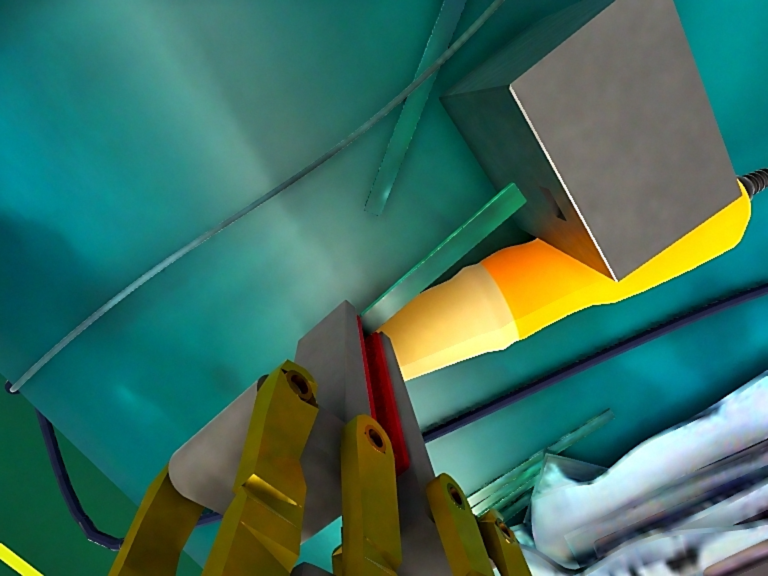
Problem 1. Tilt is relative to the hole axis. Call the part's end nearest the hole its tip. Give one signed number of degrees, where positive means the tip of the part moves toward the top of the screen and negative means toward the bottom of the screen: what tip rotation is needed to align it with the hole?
-4

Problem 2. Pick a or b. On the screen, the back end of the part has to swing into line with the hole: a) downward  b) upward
b

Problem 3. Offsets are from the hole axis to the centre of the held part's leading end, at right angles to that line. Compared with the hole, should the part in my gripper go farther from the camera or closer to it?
It should go farther from the camera.

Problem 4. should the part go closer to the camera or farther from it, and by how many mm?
farther from the camera, 9 mm

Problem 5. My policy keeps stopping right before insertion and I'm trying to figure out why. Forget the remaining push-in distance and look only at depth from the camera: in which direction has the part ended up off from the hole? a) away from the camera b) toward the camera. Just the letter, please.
b

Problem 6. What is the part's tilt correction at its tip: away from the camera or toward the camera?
The tip needs 4° away from the camera.

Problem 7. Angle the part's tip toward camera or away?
away

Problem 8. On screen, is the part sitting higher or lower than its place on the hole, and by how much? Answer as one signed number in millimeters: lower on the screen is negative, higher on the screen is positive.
+9 mm
